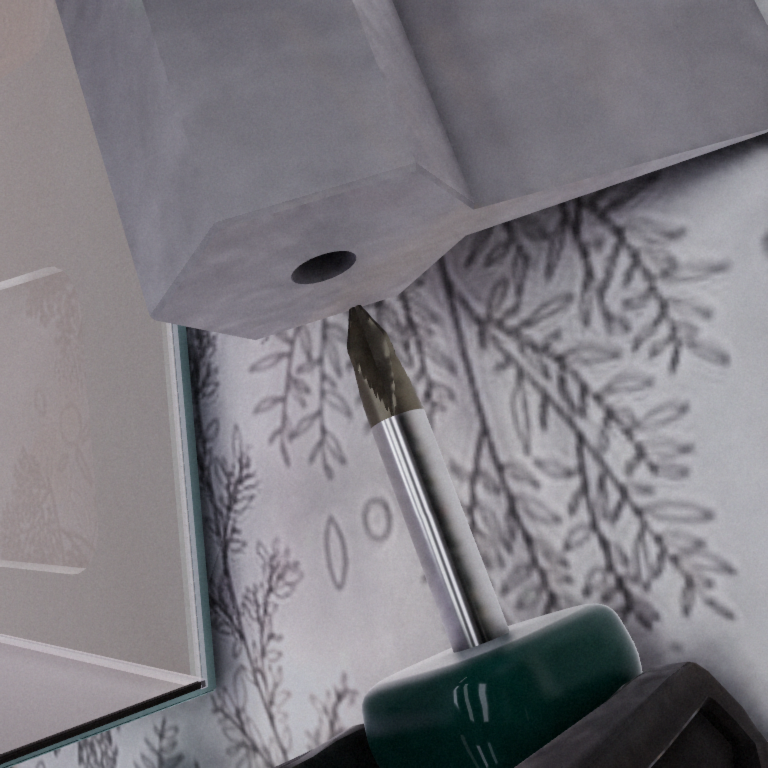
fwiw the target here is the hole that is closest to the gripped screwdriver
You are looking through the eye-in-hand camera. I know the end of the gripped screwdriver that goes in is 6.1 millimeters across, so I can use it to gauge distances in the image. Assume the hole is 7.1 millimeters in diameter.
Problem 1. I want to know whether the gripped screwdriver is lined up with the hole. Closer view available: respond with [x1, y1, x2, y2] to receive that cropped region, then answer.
[170, 190, 560, 580]
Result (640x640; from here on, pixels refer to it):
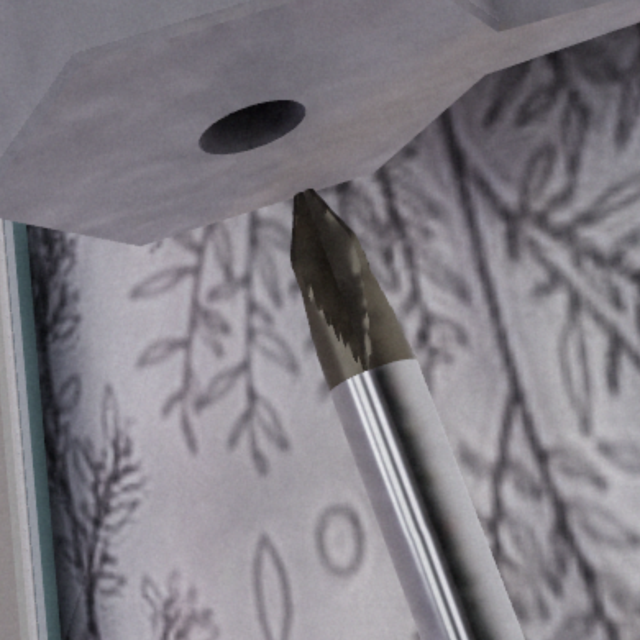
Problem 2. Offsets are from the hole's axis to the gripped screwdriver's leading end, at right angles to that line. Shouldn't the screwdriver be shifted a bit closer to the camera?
Yes
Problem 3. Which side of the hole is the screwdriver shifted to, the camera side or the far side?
The far side, 7 mm.
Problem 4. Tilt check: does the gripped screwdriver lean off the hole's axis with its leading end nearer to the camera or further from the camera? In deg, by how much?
nearer, 1°
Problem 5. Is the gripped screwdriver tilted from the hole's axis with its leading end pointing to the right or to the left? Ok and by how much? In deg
left, 1°
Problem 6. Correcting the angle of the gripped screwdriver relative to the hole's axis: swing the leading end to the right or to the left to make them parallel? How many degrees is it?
right, 1°
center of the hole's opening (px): [252, 127]
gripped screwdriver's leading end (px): [304, 193]
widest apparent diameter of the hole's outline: 112 px
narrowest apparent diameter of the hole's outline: 42 px
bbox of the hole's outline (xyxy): [198, 100, 306, 154]
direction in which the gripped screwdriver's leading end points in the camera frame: [-0.35, -0.91, 0.22]
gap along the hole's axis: 0.3 cm
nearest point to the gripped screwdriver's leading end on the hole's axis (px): [266, 168]
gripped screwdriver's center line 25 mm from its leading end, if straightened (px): [431, 549]
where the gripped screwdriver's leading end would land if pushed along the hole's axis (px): [290, 155]
